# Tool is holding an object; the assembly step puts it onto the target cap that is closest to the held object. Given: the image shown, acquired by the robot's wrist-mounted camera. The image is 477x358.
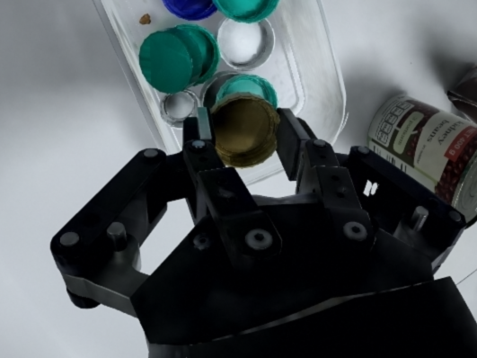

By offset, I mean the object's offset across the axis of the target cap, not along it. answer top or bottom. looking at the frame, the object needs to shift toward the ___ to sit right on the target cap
top
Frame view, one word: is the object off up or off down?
down
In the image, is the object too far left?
Yes
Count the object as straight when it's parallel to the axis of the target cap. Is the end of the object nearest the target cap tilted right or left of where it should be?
right
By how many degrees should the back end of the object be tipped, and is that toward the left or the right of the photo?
7°, toward the right.
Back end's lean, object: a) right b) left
b
